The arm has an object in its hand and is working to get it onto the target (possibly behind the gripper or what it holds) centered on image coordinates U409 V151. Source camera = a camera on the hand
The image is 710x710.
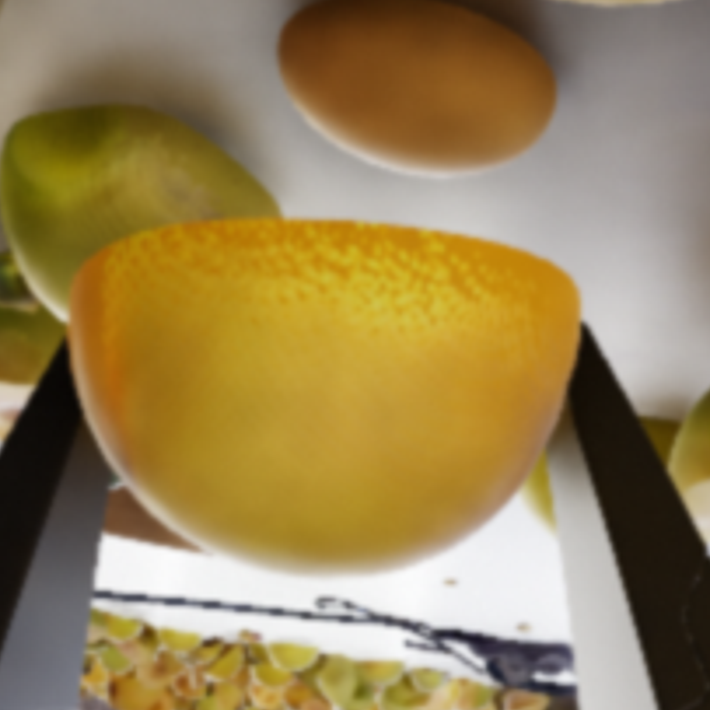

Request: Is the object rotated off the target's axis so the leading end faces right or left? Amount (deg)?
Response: 7° left
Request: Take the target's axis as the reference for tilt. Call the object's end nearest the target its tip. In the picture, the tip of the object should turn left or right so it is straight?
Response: right
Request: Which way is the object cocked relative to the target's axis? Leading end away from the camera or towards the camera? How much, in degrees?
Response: 1° towards
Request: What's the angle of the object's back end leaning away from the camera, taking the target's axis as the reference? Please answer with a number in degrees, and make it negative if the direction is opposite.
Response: 1
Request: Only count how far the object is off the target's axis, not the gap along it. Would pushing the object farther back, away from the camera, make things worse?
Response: Yes
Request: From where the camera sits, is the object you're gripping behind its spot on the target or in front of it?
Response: Behind
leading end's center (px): (328, 318)
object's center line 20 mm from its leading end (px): (323, 471)
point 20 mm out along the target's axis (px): (392, 291)
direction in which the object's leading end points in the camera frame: [0.04, -0.91, 0.41]
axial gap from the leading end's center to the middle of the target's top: 20.5 mm
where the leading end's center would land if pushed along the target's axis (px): (349, 182)
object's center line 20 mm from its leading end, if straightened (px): (303, 468)
